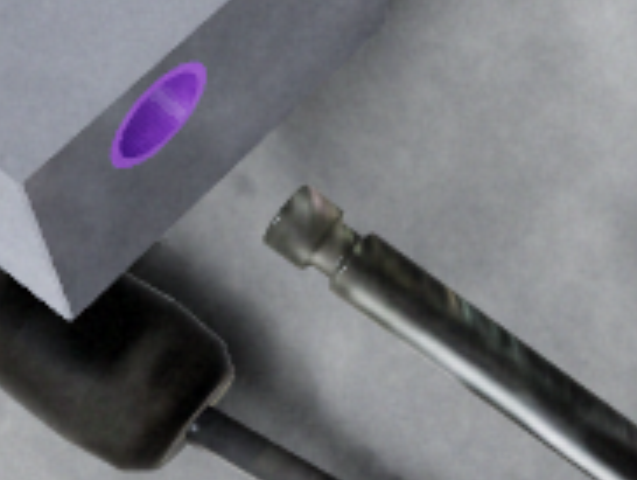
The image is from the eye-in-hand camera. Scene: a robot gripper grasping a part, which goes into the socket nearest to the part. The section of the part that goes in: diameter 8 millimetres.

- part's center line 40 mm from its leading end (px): [587, 431]
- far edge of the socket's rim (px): [174, 128]

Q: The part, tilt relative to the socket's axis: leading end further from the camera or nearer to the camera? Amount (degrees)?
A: nearer, 7°

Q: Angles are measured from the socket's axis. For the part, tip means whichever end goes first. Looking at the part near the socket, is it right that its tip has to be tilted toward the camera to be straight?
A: No
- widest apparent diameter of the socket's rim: 110 px
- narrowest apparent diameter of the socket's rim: 41 px
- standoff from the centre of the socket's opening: 16.5 mm
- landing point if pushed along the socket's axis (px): [160, 112]

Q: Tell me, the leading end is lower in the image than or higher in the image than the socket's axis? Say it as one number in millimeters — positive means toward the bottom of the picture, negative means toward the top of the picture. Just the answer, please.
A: -0.3

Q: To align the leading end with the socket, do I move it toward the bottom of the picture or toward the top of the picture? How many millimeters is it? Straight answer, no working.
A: down, 0.3 mm

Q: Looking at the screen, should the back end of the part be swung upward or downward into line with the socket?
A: downward

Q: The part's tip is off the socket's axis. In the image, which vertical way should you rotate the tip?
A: Up
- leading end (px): [284, 212]
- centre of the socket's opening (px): [159, 115]
